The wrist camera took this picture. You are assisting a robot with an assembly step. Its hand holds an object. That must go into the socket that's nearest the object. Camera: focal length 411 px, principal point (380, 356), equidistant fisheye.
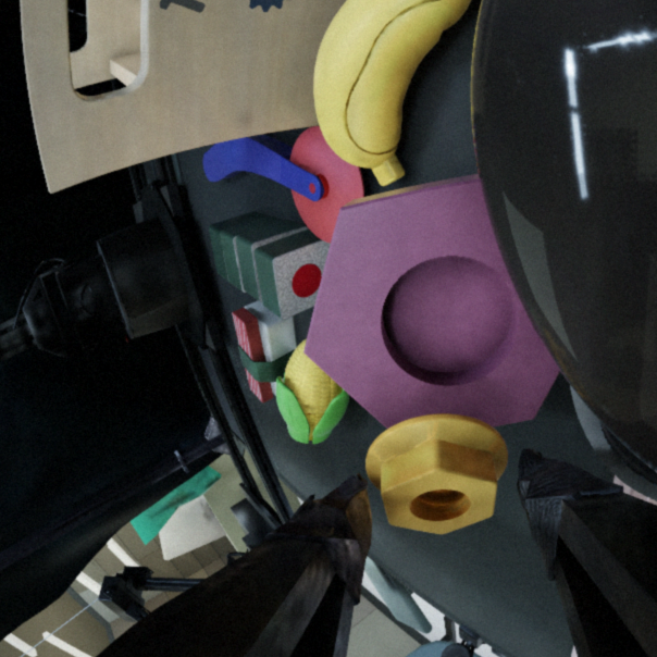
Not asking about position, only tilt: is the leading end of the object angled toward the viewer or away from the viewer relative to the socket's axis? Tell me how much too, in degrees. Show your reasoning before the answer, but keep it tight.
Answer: Leading end at (436, 461)
10 mm back along its center line: (439, 495)
If it were straight, that would be at (438, 490)
The difference has a component of 6.1 px away from the viewer
At about 3.05 px/mm, that's 6.1 / 3.05 = 2.0 mm
Its rear end leans asin(2.0 / 10) = 12° that way, so its leading end points toward the viewer
Answer: toward, 12°
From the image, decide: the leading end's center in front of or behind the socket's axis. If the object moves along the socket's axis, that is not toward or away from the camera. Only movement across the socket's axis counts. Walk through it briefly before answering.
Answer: Leading end at (436, 461), socket at (451, 324)
Gap along the axis ≈ 22.5 mm
Pushed straight in, it lands at (433, 410)
Its miss has a component of 81.9 px away from the viewer
Scale that way ≈ 3.22 px/mm
Offset = 81.9 / 3.22 = 25.4 mm
Answer: behind
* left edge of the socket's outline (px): (382, 335)
